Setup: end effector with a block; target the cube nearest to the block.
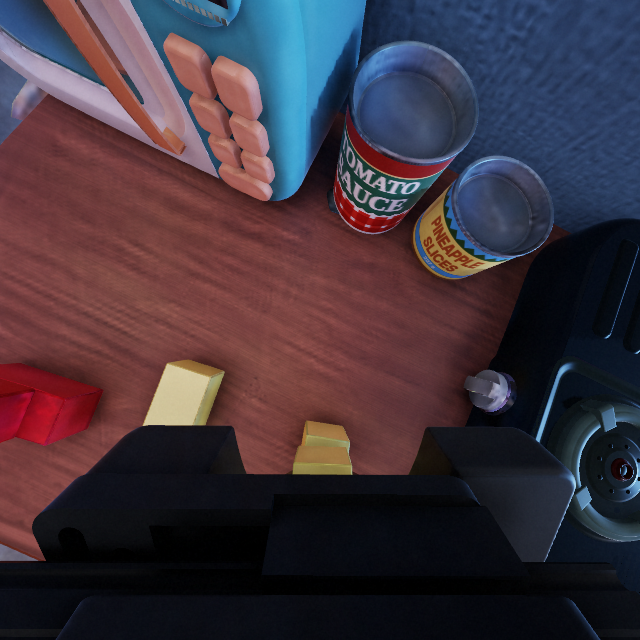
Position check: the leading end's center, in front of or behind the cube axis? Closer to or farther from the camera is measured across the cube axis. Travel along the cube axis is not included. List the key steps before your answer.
Leading end at (321, 471), cube at (324, 462)
Gap along the axis ≈ 5.4 mm
Pushed straight on, it lands at (320, 466)
Its miss has a component of 3.8 px away from the viewer
Scale that way ≈ 1.64 px/mm
Offset = 3.8 / 1.64 = 2.3 mm
Answer: behind
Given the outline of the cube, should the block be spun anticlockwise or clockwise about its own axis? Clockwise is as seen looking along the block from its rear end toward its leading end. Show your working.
Across its leading end, its midline runs from (296, 470) to (346, 472)
Matched to the cube, that would run from (296, 466) to (346, 476)
So it's rolled about 8° anticlockwise
Answer: clockwise
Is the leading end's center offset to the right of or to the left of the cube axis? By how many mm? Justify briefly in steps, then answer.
Leading end at (321, 471), cube at (324, 462)
Gap along the axis ≈ 5.4 mm
Pushed straight on, it lands at (320, 466)
Its miss has a component of 4.7 px to the left
Scale that way ≈ 1.59 px/mm
Offset = 4.7 / 1.59 = 3.0 mm
Answer: left, 3.0 mm
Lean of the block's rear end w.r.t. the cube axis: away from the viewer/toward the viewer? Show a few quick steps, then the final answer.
Leading end at (321, 471)
10 mm back along its center line: (321, 478)
If it were straight, that would be at (322, 480)
The difference has a component of 2.3 px toward the viewer
At about 1.83 px/mm, that's 2.3 / 1.83 = 1.3 mm
Its rear end leans asin(1.3 / 10) = 7° that way, so its leading end points away from the viewer
Answer: toward
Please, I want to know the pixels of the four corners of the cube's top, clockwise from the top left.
(306, 434), (350, 441), (343, 489), (297, 483)
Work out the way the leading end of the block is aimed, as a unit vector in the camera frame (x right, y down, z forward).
[0.00, 0.19, 0.98]
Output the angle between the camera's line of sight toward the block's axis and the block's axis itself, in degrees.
20°
